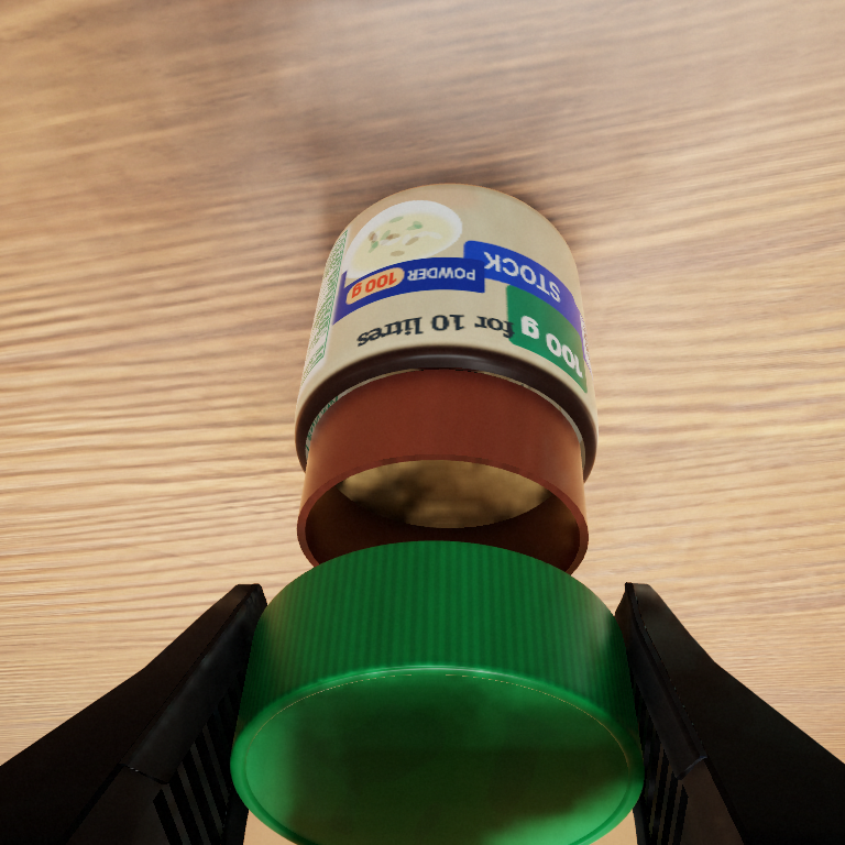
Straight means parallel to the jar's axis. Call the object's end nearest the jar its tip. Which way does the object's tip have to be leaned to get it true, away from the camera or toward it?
Toward
